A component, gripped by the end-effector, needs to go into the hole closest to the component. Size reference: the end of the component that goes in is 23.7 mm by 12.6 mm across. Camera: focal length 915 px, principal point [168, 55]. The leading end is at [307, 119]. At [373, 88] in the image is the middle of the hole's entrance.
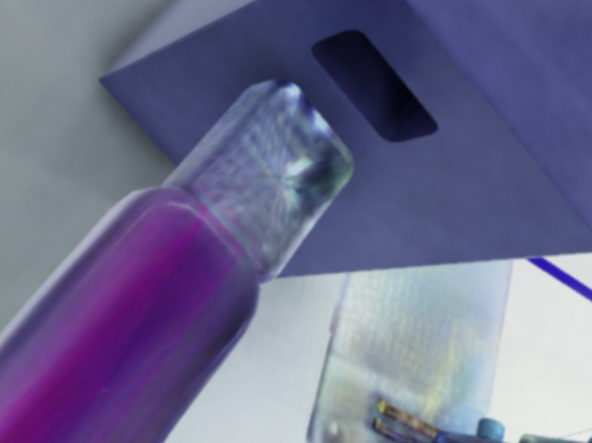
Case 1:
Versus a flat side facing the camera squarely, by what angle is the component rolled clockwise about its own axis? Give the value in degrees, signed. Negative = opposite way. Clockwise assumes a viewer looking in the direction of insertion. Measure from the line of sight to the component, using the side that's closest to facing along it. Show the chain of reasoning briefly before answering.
Across its leading end, its midline runs from [272, 76] to [342, 161]
Square to the camera, that would run from [261, 84] to [354, 156]
So it's rolled about 23° clockwise
Final answer: 23
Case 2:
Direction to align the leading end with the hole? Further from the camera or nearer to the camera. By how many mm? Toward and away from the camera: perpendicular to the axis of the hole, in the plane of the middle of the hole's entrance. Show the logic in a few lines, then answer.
Leading end at [307, 119], hole at [373, 88]
Gap along the axis ≈ 7.8 mm
Pushed straight in, it lands at [327, 92]
Its miss has a component of 29.6 px further from the camera
Scale that way ≈ 3.33 px/mm
Offset = 29.6 / 3.33 = 8.9 mm
Final answer: nearer, 8.9 mm
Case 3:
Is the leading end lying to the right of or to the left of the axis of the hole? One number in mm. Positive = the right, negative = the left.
-6.4
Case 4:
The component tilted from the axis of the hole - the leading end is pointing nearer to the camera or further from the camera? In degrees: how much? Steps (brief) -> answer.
Leading end at [307, 119]
50 mm back along its center line: [142, 328]
If it were straight, that would be at [154, 330]
The difference has a component of 5.9 px further from the camera
At about 2.17 px/mm, that's 5.9 / 2.17 = 2.7 mm
Its rear end leans asin(2.7 / 50) = 3° that way, so its leading end points nearer to the camera
Final answer: nearer, 3°
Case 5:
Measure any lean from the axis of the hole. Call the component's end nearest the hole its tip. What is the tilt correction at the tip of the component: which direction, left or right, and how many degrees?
Left, 2°
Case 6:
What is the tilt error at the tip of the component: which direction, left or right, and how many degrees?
Right, 2°
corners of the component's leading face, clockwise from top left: [254, 81], [291, 70], [362, 158], [322, 164]
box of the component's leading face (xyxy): [254, 70, 362, 164]
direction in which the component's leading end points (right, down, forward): [0.60, -0.63, 0.49]
